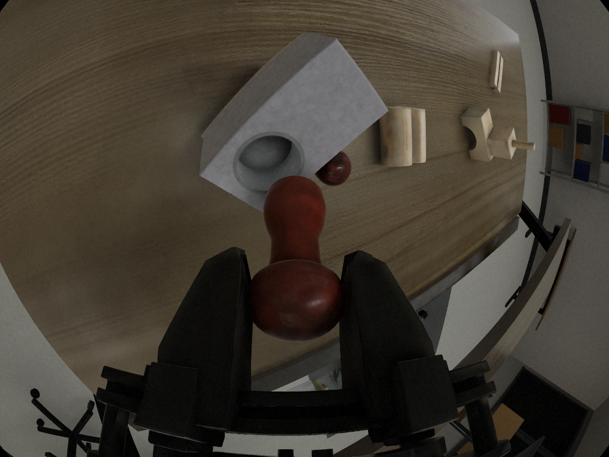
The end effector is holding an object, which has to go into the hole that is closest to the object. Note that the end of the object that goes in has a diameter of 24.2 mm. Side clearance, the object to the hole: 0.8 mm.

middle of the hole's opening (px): (269, 164)
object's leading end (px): (294, 198)
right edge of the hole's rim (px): (300, 153)
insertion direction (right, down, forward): [-0.27, -0.70, 0.66]
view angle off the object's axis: 37 degrees
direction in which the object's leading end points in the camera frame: [-0.03, -0.69, 0.72]
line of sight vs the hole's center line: 33 degrees
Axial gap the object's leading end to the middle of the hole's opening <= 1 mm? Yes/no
no
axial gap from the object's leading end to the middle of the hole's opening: 8 mm
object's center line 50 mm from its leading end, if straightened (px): (337, 308)
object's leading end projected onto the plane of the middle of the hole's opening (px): (289, 186)
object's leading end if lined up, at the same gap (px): (273, 176)
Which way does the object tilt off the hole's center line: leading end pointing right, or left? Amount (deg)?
right, 13 degrees
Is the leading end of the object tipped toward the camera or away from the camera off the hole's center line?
away
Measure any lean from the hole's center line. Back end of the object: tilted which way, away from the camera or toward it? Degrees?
Toward the camera, 6°
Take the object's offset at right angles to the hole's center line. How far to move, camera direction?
14 mm toward the camera.
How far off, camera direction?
14 mm too far from the camera.
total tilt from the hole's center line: 14 degrees
